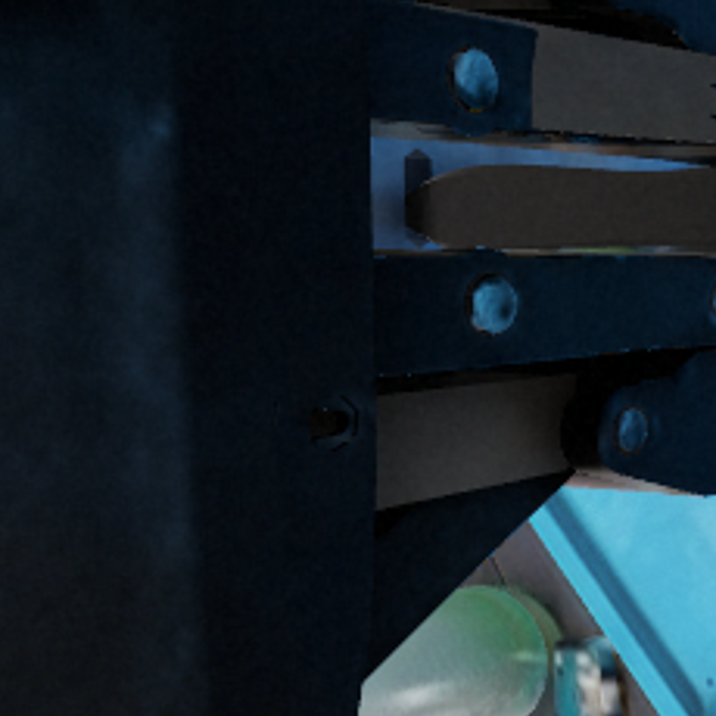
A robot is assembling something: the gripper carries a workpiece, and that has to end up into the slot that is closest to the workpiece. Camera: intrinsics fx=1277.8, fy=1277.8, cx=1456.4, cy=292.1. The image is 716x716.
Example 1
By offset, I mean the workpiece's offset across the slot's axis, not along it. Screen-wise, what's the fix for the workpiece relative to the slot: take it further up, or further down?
Take it further up on the screen.
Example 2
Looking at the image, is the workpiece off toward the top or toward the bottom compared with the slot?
It's off toward the bottom of the image.
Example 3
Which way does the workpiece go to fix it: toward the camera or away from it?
Away from the camera, 2 mm.
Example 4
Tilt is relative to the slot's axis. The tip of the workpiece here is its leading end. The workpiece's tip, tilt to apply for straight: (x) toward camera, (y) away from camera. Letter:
x
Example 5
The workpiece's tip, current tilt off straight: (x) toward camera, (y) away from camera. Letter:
y
